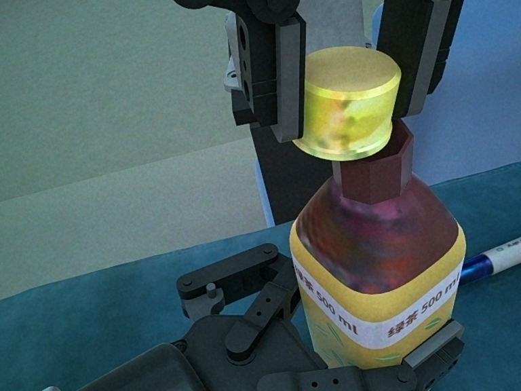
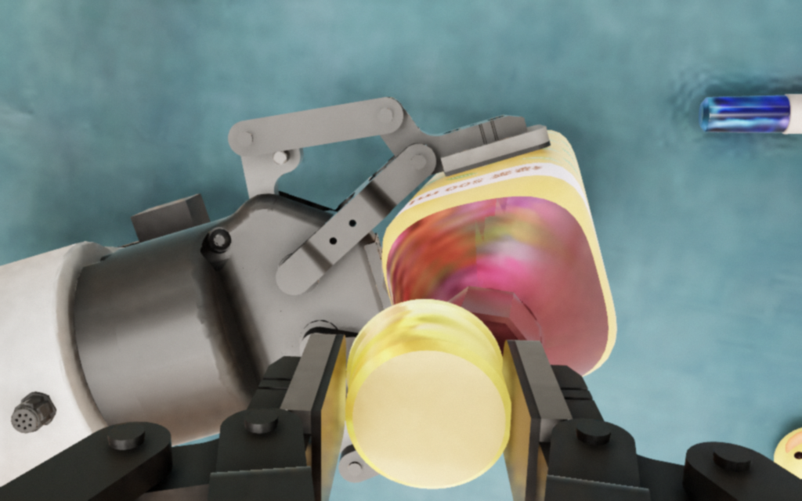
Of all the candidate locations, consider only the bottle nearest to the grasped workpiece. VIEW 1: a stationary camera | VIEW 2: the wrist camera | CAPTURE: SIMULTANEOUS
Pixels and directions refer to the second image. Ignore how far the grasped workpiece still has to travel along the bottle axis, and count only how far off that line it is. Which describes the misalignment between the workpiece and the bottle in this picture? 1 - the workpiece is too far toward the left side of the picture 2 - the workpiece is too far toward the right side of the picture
1
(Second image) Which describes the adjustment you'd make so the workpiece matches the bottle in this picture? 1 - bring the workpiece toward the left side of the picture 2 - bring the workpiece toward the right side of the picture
2
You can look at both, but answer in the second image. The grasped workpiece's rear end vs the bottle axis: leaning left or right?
Right
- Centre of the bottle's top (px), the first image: [370, 136]
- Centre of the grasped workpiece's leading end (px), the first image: [338, 130]
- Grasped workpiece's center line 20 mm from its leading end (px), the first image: [344, 75]
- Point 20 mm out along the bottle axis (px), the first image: [369, 87]
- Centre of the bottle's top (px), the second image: [477, 369]
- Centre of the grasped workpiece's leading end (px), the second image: [425, 371]
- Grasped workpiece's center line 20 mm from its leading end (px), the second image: [426, 413]
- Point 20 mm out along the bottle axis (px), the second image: [467, 408]
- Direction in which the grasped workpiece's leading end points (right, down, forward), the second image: [0.02, -0.25, 0.97]
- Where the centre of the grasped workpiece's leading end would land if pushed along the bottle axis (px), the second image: [429, 359]
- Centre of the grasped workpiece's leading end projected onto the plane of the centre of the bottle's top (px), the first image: [340, 144]
